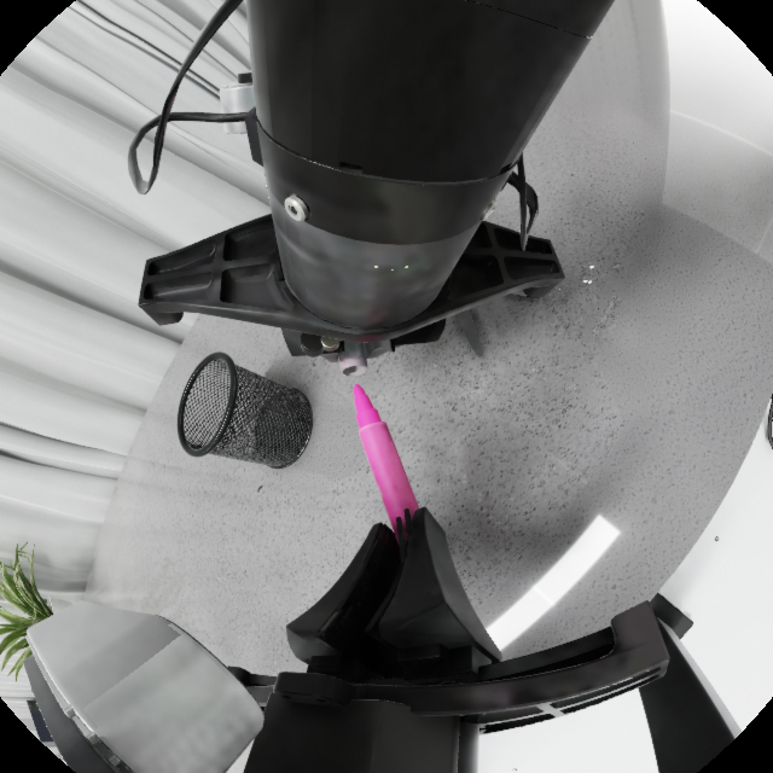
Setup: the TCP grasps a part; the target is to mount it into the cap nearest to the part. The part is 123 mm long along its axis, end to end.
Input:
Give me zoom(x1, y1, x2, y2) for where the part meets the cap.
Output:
zoom(290, 310, 420, 440)
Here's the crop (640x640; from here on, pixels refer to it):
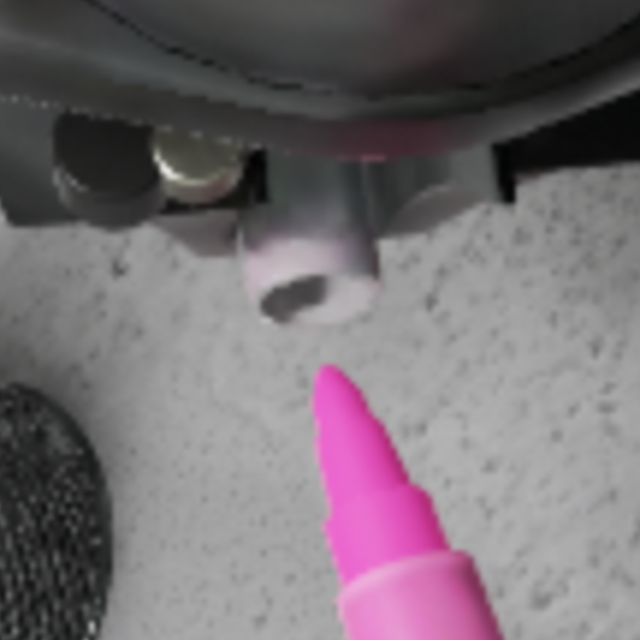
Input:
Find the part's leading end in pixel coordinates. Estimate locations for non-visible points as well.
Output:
[325, 366]
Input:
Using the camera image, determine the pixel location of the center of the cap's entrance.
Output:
[315, 301]
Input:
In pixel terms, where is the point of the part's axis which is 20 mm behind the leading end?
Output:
[385, 536]
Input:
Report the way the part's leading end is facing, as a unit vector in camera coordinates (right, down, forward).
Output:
[-0.34, -0.87, 0.37]
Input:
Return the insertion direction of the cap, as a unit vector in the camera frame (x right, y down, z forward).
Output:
[-0.16, -0.92, 0.37]
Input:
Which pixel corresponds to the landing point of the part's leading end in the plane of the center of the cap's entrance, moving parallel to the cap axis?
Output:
[314, 285]
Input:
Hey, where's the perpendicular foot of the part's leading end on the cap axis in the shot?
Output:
[326, 381]
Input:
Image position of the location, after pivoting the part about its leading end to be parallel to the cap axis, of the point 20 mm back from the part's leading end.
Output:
[350, 545]
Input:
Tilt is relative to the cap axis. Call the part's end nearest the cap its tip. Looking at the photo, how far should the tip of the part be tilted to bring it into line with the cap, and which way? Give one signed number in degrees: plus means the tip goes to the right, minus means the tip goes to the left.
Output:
11°
